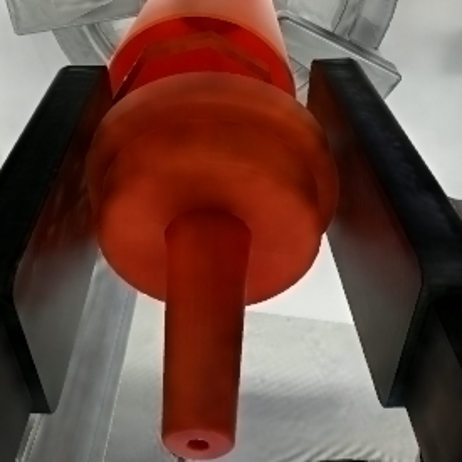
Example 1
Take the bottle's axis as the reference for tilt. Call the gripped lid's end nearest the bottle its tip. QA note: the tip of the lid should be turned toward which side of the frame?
Right
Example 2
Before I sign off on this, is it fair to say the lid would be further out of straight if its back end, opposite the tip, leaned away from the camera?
Yes
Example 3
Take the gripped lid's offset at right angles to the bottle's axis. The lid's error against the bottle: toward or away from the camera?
Away
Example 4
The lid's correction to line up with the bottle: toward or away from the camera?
Toward
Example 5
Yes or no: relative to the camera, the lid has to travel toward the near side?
Yes
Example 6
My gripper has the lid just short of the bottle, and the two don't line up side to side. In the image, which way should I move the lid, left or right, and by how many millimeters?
Left, 2.7 mm
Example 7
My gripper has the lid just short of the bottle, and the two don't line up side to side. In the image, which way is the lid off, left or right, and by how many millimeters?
Right, 2.7 mm
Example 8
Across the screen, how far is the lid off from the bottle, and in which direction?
2.7 mm to the right
